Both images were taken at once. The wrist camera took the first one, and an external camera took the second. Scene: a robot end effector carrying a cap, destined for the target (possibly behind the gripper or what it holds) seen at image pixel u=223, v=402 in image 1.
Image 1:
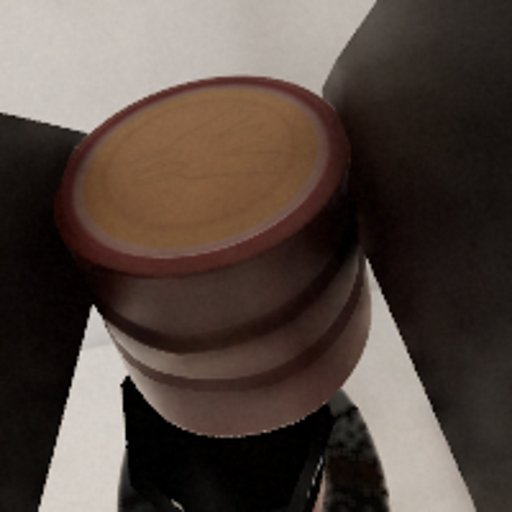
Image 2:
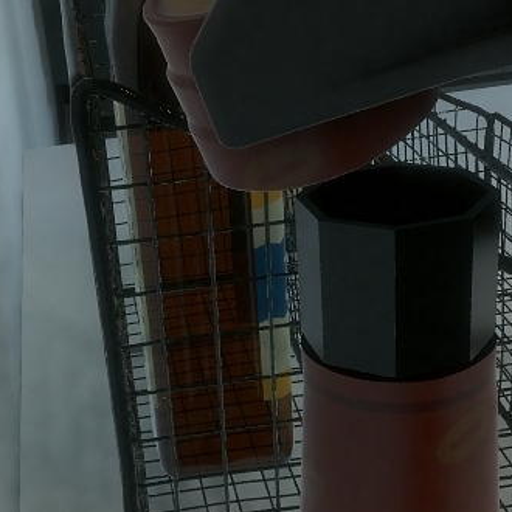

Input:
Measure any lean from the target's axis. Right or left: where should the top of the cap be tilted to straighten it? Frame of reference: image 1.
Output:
right
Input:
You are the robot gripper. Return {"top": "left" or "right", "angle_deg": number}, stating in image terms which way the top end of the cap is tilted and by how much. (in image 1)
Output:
{"top": "left", "angle_deg": 4}
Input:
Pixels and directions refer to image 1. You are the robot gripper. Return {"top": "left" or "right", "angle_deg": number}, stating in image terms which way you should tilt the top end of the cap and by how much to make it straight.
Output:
{"top": "right", "angle_deg": 4}
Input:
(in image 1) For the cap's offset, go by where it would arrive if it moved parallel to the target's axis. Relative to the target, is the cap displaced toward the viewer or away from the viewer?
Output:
Away from the viewer
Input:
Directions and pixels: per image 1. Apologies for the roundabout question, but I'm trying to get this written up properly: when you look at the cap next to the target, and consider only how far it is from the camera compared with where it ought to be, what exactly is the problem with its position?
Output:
It's too far from the camera
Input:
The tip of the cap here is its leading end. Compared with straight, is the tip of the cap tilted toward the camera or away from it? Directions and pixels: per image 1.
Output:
The tip is tilted 19° toward the camera.
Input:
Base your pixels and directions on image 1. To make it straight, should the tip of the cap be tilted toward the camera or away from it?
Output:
The tip should be tilted 19° away from the camera.
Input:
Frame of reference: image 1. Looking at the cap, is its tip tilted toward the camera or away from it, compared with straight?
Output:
toward
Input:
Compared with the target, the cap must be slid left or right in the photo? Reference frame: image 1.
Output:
Left
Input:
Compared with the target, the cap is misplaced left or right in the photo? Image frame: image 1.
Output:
Right
